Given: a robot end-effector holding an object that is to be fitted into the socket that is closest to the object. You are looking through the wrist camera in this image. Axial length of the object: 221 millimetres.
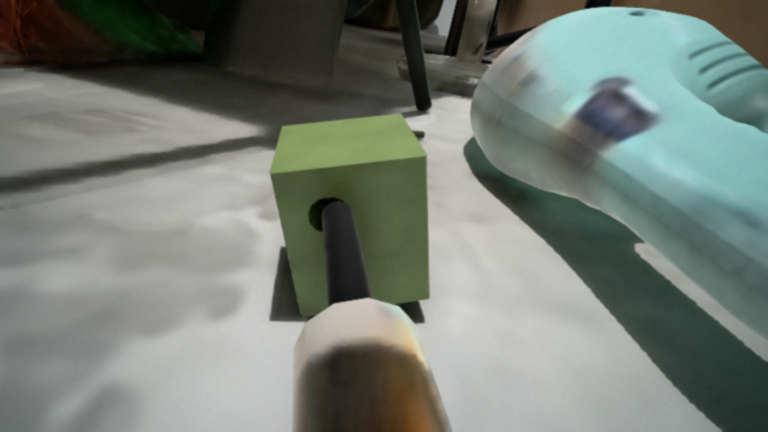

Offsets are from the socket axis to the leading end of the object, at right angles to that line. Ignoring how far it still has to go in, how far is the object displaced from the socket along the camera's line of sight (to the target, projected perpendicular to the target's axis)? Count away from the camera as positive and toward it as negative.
-3.8 mm

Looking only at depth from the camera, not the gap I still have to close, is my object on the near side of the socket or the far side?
It's on the near side.

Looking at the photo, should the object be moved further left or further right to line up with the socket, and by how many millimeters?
Further left, 1.9 mm

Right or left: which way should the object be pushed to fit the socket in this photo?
It should be pushed to the left.
